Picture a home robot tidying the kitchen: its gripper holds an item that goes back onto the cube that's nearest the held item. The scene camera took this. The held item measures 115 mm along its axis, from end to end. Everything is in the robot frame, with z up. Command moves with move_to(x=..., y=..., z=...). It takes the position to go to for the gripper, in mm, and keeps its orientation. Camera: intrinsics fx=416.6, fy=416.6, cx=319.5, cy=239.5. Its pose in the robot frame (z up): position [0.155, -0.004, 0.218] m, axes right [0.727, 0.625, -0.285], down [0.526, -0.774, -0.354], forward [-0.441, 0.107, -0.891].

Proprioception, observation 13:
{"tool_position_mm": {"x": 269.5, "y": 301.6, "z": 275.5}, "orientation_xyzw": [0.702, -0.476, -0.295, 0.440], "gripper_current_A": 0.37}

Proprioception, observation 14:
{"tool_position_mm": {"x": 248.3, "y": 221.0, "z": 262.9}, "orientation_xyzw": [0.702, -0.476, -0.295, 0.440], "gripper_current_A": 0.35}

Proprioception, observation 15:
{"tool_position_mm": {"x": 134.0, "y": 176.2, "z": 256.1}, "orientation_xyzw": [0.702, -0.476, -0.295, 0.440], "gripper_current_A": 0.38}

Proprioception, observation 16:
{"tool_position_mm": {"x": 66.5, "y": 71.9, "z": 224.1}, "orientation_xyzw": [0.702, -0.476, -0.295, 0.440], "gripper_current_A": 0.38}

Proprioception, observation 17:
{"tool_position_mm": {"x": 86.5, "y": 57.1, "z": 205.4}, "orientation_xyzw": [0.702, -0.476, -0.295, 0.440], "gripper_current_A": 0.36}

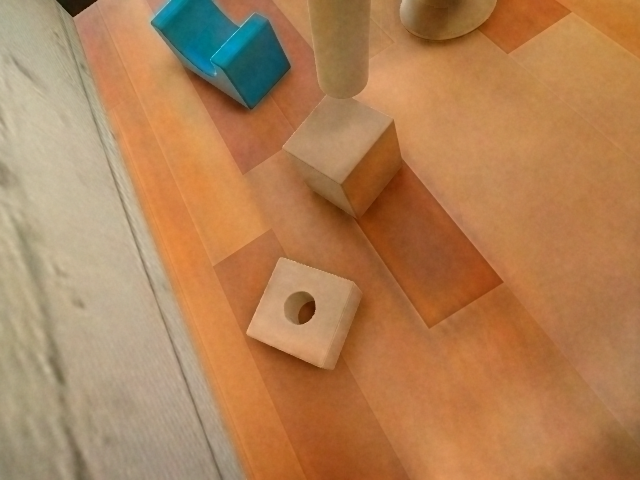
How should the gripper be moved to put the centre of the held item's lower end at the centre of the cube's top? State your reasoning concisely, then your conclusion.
Now at {"x": 86.5, "y": 57.1, "z": 205.4}
Move by {"x": -1.5, "y": -9.1, "z": -18.2}
x: 86.5 - 1.5 = 85.0
y: 57.1 - 9.1 = 48.0
z: 205.4 - 18.2 = 187.2
Answer: move_to(x=85.0, y=48.0, z=187.2)
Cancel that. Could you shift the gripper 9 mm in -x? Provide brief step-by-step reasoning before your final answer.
Now at {"x": 86.5, "y": 57.1, "z": 205.4}
Move by {"x": -9.0, "y": 0.0, "z": 0.0}
x: 86.5 - 9.0 = 77.5
y: 57.1 + 0.0 = 57.1
z: 205.4 + 0.0 = 205.4
Answer: move_to(x=77.5, y=57.1, z=205.4)
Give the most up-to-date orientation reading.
[0.702, -0.476, -0.295, 0.440]
